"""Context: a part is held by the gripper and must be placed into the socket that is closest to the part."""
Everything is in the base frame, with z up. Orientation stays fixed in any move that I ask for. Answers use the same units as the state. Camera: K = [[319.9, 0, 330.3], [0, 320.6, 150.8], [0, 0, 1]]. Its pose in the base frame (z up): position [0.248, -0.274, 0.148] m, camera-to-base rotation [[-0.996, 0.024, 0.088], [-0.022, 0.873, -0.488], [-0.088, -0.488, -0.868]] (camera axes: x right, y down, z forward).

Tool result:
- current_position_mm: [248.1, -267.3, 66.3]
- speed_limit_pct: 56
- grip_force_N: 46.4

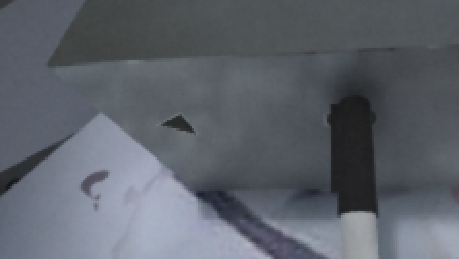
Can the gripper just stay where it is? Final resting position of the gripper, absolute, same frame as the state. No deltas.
[248.1, -267.3, 66.3]
